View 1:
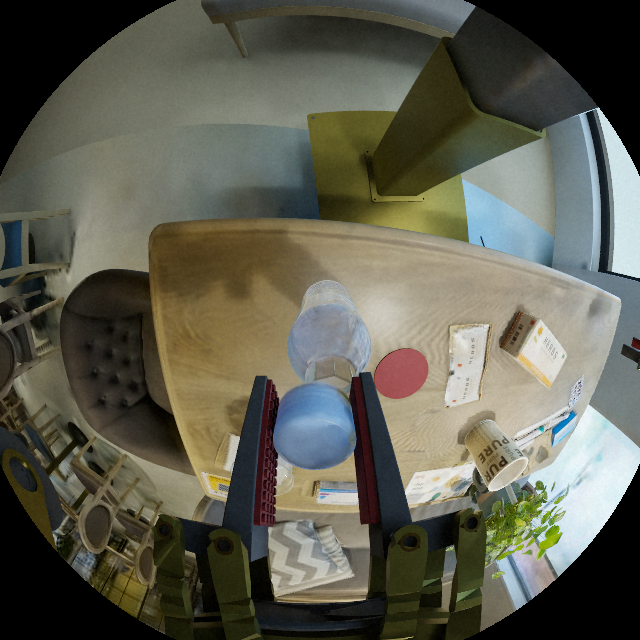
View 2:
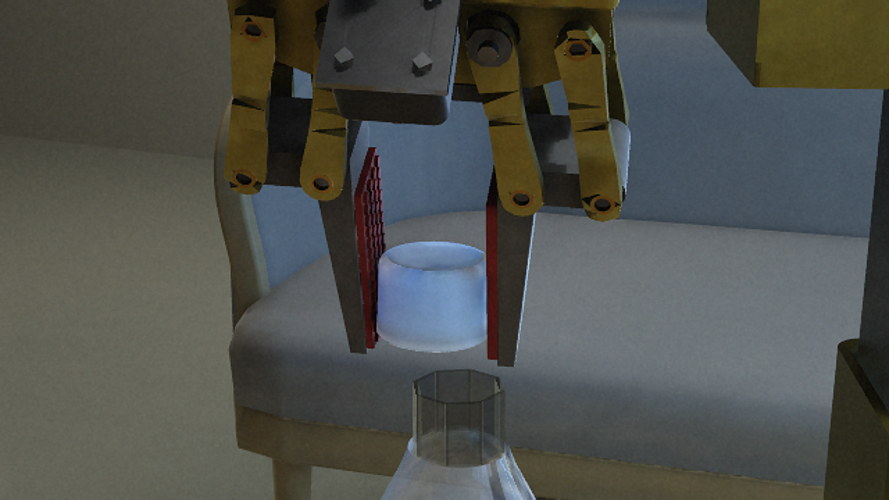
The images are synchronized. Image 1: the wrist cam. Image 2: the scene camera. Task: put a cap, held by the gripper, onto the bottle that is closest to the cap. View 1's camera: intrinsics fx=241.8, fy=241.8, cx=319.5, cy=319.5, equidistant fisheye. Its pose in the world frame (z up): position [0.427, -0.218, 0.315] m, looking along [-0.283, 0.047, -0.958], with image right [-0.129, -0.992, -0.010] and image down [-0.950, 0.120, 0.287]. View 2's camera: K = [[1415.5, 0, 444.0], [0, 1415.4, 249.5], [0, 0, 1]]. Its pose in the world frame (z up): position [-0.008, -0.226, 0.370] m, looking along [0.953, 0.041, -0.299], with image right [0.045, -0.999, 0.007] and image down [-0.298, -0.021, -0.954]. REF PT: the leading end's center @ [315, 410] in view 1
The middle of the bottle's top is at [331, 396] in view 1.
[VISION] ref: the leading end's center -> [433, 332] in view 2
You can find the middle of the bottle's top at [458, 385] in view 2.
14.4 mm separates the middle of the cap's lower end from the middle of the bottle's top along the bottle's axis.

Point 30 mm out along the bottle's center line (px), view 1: [333, 439]
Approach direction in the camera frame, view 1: [0.01, -0.29, 0.96]
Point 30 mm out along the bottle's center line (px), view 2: [459, 284]
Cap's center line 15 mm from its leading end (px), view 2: [434, 281]
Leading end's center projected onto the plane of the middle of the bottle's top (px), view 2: [433, 380]
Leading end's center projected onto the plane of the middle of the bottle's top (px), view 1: [316, 392]
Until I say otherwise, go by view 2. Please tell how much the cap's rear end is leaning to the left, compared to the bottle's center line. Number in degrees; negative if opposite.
-1
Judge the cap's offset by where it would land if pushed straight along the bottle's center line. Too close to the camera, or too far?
Too far.
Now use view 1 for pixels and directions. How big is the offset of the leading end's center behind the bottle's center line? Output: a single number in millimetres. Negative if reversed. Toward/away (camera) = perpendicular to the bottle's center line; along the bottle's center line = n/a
-2
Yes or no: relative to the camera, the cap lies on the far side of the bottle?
No
